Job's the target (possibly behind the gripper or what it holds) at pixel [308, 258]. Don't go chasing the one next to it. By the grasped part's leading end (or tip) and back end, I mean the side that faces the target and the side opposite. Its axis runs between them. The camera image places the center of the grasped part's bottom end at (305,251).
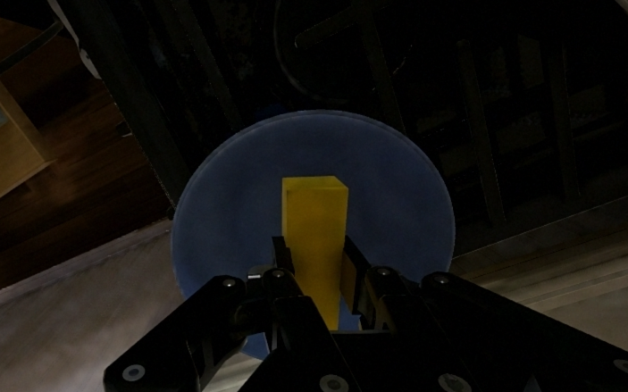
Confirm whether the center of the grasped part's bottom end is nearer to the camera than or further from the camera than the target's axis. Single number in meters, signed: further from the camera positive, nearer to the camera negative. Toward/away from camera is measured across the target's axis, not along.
-0.0150

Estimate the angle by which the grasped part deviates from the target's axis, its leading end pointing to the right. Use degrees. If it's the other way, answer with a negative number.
-1.1

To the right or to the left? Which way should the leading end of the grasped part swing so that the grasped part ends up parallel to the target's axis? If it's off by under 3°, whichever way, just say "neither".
neither
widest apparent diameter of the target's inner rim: 279 px
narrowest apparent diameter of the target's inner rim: 247 px
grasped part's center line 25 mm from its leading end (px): (313,272)
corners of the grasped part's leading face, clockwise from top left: (282,177), (334,175), (326,314), (281,314)
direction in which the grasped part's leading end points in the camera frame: [0.04, -0.37, 0.93]
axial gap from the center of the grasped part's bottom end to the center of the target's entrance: 0.0200 m
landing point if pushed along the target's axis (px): (301,237)
